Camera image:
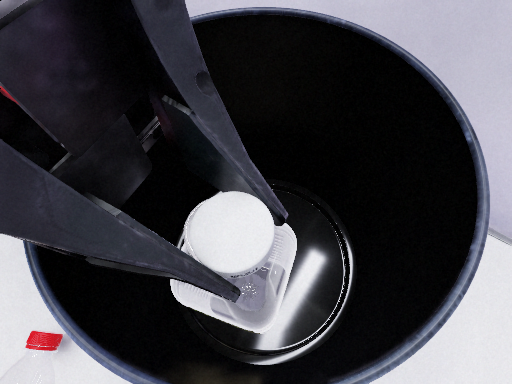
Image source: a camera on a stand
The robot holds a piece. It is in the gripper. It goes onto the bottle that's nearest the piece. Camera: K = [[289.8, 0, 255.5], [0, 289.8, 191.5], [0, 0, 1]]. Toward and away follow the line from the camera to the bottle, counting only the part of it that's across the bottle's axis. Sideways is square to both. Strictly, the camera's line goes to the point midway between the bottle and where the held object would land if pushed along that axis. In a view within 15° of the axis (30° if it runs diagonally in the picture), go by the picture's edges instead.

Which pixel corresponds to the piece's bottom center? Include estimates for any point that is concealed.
(234, 237)
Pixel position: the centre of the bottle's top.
(218, 227)
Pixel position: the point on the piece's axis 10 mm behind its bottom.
(232, 230)
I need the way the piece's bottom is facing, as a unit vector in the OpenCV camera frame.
[0.06, 0.44, 0.89]
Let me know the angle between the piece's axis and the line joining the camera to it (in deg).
19°
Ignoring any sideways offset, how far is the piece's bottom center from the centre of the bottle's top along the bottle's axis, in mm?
0.3 mm
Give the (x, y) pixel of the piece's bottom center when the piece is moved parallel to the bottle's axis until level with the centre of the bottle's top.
(234, 237)
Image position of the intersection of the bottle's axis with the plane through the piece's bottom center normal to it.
(218, 226)
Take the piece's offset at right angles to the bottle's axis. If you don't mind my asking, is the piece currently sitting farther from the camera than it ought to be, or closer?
closer
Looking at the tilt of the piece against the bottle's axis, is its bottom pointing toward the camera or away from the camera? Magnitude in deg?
0°
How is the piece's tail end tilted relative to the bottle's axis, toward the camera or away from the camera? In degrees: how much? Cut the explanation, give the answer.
0°
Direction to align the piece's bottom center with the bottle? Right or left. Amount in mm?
Left, 5.3 mm
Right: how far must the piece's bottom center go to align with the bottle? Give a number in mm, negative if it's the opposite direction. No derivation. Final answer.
-5.3
